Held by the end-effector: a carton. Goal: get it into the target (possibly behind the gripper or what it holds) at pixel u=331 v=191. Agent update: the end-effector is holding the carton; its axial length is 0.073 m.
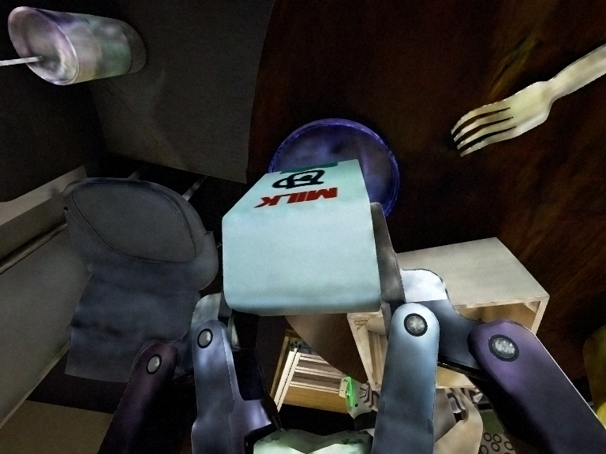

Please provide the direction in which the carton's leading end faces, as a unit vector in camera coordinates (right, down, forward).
[0.12, -0.48, 0.87]

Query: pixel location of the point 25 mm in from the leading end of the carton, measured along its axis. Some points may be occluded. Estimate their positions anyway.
(314, 229)

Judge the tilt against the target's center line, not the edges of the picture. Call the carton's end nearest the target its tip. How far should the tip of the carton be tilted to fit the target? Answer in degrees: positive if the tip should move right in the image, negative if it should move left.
-2°

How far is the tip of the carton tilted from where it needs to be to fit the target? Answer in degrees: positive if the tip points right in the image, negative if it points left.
+2°

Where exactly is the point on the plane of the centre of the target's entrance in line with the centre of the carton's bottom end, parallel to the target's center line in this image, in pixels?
(320, 179)

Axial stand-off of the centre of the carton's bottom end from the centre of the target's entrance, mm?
39.5 mm

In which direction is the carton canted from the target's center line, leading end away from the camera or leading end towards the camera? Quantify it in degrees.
7° away

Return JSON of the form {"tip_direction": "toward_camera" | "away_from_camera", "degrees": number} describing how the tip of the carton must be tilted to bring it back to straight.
{"tip_direction": "toward_camera", "degrees": 7}

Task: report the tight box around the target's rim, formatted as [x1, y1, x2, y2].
[268, 125, 397, 240]

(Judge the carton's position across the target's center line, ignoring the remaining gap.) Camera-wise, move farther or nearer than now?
Farther

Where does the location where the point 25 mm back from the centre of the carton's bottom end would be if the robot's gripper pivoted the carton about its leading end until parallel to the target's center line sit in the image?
(316, 234)

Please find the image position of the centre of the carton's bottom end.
(318, 208)

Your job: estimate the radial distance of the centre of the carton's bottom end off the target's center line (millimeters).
12.4
